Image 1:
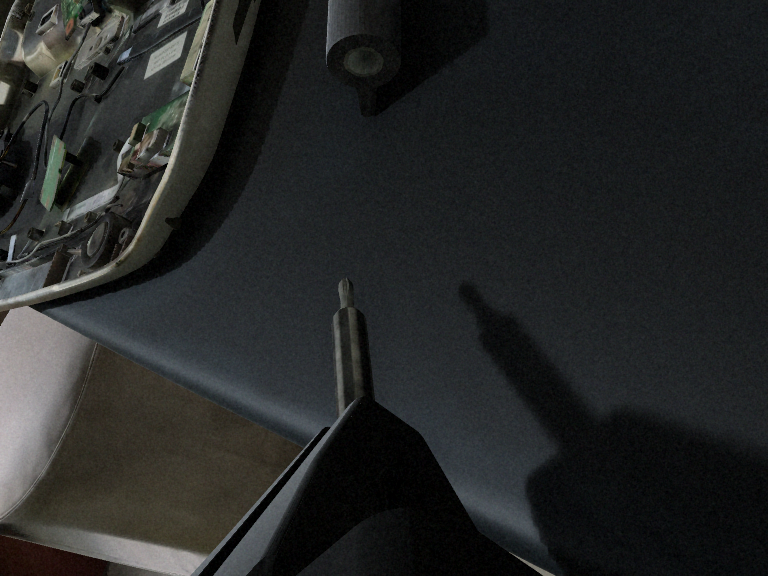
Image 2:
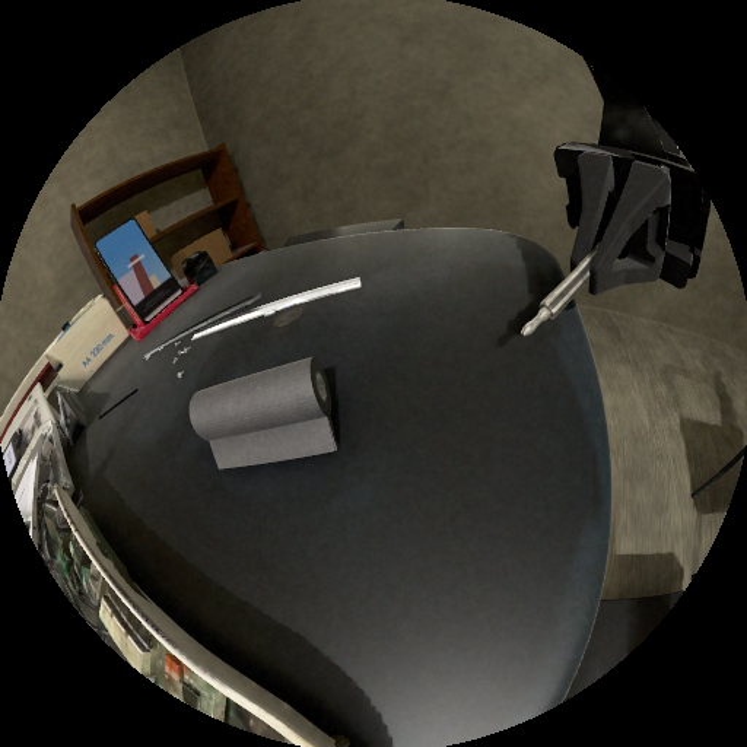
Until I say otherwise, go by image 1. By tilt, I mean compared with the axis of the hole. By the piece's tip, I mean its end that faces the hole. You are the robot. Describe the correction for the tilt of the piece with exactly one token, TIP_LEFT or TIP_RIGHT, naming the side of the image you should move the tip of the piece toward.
TIP_RIGHT

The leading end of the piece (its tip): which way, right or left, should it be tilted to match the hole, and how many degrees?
Right, 4°

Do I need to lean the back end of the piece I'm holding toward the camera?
No.

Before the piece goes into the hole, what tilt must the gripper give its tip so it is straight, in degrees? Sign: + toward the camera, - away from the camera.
+24°

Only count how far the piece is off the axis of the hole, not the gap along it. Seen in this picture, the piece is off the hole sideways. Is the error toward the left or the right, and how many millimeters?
Toward the left, 3 mm

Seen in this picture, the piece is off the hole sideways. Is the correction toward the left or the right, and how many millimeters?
Toward the right, 3 mm

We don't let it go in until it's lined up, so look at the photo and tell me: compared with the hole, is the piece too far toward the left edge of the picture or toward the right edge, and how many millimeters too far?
Toward the left edge, 3 mm
